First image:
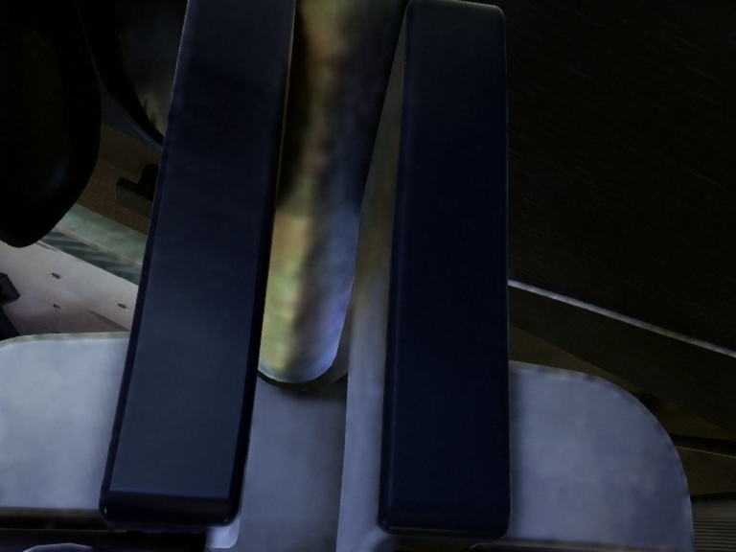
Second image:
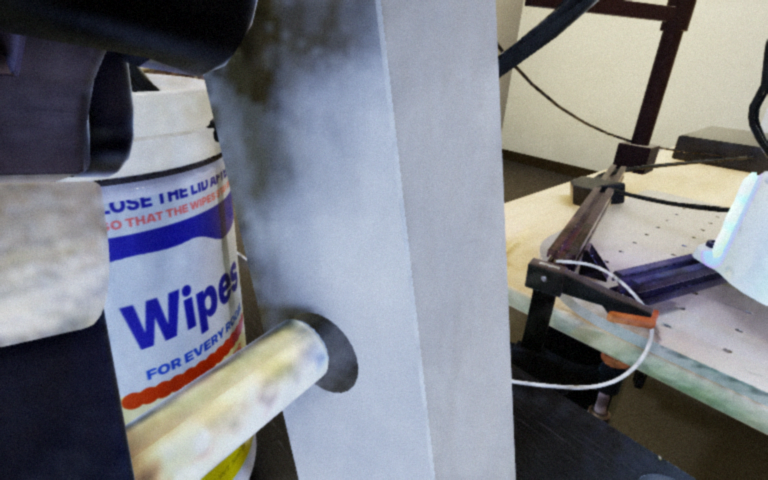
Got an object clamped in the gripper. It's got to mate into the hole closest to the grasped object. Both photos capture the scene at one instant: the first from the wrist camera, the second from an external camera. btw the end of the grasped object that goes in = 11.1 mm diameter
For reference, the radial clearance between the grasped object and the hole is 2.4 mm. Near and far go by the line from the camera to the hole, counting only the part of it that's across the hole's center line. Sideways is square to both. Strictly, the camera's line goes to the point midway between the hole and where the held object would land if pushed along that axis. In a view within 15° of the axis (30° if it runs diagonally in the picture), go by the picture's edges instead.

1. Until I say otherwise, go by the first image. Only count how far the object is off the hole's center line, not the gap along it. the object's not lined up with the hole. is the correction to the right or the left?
to the right
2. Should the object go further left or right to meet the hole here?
right
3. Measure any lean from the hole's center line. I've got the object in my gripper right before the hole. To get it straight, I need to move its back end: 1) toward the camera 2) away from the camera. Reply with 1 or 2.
1
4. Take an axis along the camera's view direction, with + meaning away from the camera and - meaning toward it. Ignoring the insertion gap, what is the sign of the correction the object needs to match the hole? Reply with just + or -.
+
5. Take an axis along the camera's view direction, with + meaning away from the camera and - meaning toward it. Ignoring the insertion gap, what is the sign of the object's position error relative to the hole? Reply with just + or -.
-
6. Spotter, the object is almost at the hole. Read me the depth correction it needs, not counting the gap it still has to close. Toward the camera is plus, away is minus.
-3.5 mm
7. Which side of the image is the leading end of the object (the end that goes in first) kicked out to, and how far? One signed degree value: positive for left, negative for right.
7°
